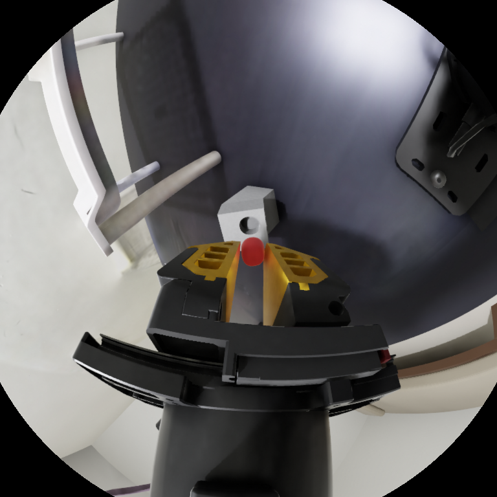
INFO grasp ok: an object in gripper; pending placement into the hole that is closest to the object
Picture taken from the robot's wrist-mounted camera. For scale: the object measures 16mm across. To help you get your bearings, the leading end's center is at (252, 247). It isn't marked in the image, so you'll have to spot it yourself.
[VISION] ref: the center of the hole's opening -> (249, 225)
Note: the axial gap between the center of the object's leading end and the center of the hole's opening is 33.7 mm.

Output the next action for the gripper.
Swing the object's back end 11° further from the camera, pivoting on its leading end. Move the object 3.0 mm to the left. Then guide it straight in.
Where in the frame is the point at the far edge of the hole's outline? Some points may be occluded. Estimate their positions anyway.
(249, 234)
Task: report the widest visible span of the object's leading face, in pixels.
23
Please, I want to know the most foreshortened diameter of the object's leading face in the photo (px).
21
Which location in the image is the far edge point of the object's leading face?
(252, 257)
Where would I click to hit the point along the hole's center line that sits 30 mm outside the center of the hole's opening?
(248, 245)
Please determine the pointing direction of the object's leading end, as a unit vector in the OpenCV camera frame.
[0.01, -0.39, 0.92]
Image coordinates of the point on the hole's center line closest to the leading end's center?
(248, 247)
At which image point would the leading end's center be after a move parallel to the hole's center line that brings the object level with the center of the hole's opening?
(253, 225)
